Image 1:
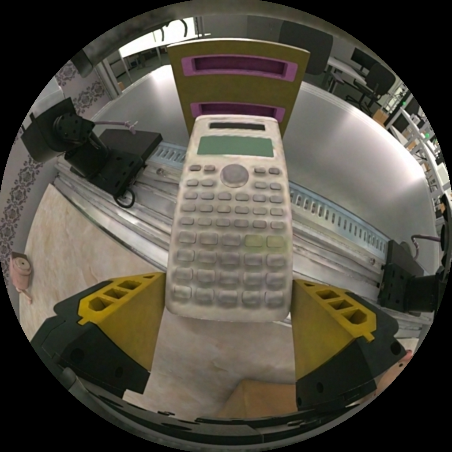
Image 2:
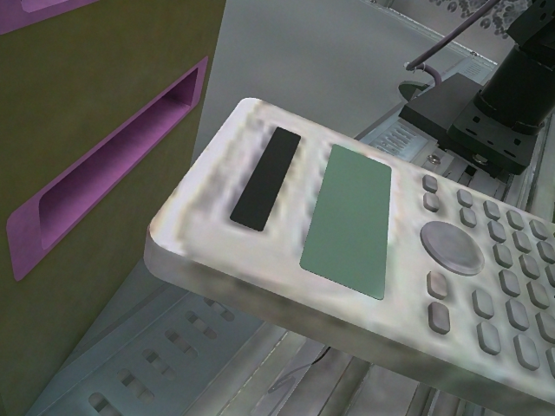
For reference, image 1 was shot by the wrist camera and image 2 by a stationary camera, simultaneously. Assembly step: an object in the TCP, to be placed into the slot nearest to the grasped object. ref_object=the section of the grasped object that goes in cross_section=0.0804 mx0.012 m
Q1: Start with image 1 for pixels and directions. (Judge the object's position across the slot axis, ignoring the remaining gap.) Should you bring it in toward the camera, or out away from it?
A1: Out away from it
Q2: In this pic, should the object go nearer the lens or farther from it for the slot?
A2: Farther
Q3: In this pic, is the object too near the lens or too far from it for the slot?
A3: Too near
